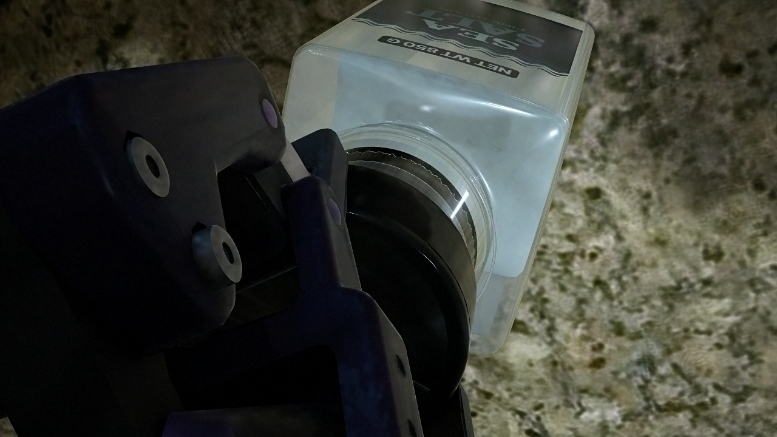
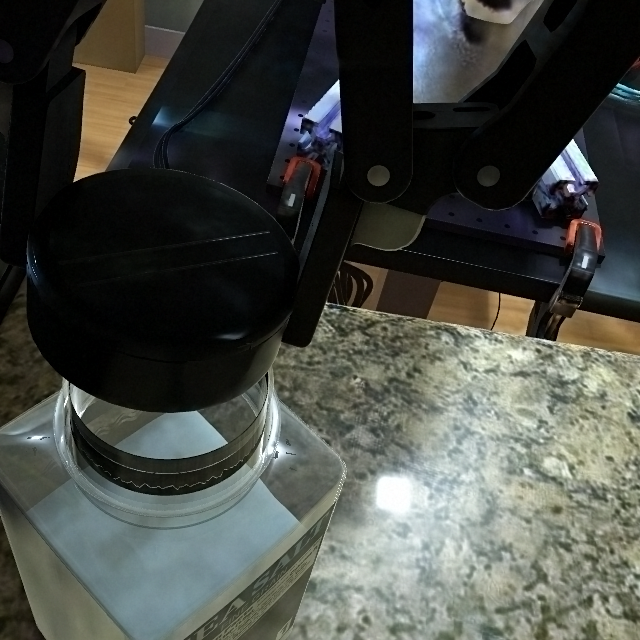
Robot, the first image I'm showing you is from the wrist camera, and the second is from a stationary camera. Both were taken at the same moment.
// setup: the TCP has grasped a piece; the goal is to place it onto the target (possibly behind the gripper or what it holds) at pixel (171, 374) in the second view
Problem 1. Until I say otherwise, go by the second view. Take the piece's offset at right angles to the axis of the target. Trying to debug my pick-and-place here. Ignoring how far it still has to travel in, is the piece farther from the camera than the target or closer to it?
Farther

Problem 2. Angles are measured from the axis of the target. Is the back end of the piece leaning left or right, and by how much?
Right, 7°

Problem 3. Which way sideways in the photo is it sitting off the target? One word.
left
